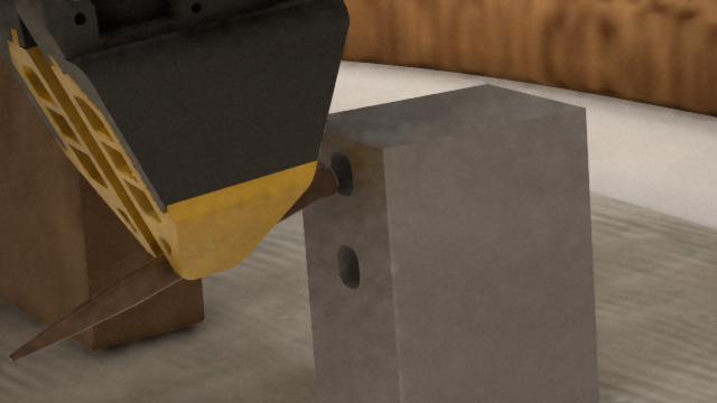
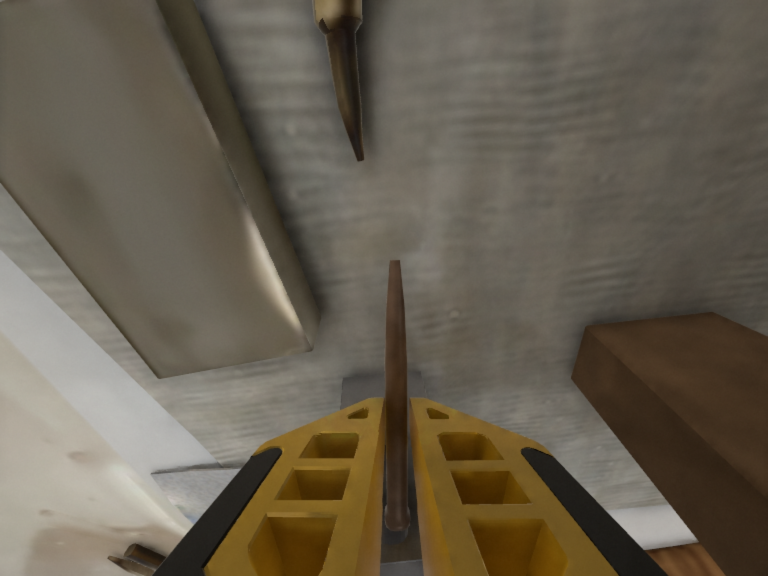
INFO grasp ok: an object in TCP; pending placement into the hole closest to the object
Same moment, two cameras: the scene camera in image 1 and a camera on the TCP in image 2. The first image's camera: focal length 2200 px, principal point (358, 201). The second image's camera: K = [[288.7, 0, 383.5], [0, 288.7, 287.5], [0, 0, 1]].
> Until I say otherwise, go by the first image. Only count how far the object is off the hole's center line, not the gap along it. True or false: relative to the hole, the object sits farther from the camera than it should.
True
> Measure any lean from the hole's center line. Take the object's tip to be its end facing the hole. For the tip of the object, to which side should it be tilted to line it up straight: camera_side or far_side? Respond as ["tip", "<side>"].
["tip", "far_side"]
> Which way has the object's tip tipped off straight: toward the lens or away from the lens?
Toward the lens, by 7.9°.
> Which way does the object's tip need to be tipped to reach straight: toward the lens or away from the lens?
Away from the lens, by 7.9°.
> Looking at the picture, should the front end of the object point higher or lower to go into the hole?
lower
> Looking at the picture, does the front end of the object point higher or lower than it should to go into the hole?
higher
